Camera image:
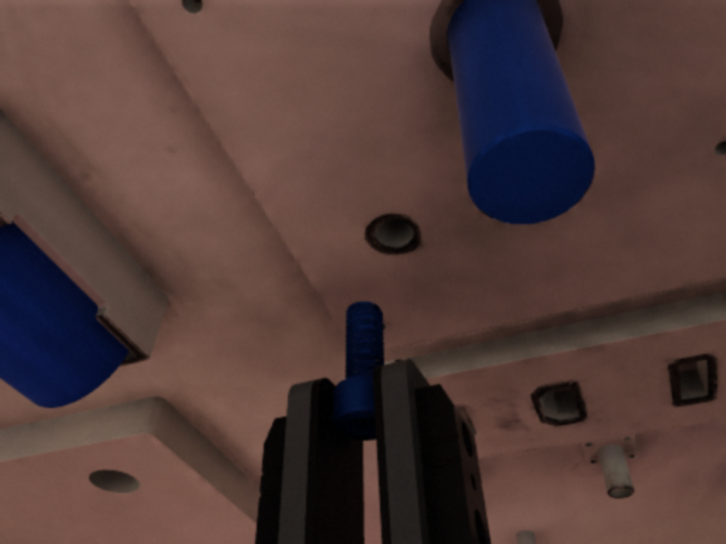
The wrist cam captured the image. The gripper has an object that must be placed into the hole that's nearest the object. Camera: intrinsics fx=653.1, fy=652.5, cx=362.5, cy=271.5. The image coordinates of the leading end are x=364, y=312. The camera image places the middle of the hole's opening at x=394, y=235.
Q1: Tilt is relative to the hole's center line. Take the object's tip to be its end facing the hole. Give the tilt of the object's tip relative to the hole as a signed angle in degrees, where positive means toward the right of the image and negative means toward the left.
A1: -2.0°

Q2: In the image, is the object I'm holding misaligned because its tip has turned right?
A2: No

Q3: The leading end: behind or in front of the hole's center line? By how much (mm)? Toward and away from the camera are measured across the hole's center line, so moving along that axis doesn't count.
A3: behind, 12.1 mm

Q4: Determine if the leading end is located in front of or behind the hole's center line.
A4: behind

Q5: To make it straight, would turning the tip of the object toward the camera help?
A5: No

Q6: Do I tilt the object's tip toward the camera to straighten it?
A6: No.
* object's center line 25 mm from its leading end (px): x=365, y=412
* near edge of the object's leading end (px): x=364, y=300
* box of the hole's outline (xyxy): [374, 220, 413, 249]
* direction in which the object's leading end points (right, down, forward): [0.00, -0.75, 0.66]
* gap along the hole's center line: 12.5 mm
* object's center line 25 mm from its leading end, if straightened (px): x=360, y=408
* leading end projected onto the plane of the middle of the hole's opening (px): x=366, y=272
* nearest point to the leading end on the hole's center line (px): x=394, y=275
